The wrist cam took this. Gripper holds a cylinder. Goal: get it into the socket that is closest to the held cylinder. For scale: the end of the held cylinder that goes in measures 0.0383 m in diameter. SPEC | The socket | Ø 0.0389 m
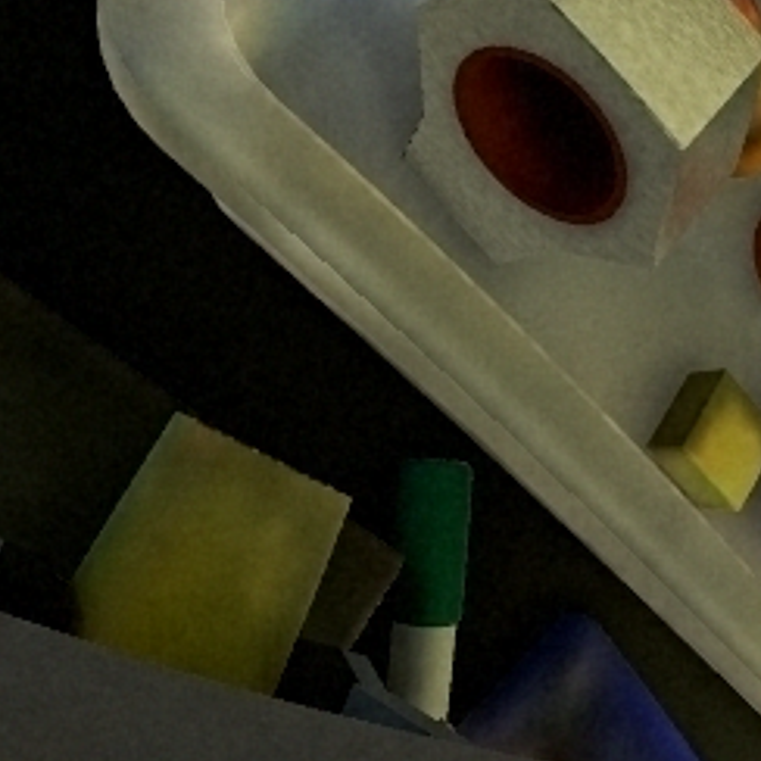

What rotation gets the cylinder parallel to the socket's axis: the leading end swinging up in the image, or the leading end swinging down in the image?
down
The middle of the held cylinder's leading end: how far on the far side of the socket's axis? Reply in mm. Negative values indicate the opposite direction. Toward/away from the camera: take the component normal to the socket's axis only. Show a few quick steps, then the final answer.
Leading end at (264,454), socket at (536,138)
Gap along the axis ≈ 86.5 mm
Pushed straight in, it lands at (576,150)
Its miss has a component of 20.7 px towards the camera
Scale that way ≈ 2.91 px/mm
Offset = 20.7 / 2.91 = 7.1 mm
Answer: -7.1
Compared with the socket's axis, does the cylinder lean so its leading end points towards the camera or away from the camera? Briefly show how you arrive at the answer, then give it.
If it were straight, the cylinder would be seen about 80° from end-on
It's seen about 91° from end-on
Its back end leans 91 - 80 = 11° away from the camera, so its leading end points towards the camera
Answer: towards
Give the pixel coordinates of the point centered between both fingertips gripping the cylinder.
(158,632)
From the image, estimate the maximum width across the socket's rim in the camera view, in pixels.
190 px
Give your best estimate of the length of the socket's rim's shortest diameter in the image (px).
110 px
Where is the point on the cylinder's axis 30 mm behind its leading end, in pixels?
(183,615)
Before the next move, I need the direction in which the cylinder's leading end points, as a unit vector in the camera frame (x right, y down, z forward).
[0.45, -0.89, 0.08]
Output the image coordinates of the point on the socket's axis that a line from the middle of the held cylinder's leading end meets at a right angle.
(229,427)
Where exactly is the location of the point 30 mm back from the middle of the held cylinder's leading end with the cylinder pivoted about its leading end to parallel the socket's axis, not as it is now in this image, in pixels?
(129,581)
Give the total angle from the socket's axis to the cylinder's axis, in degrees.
22°
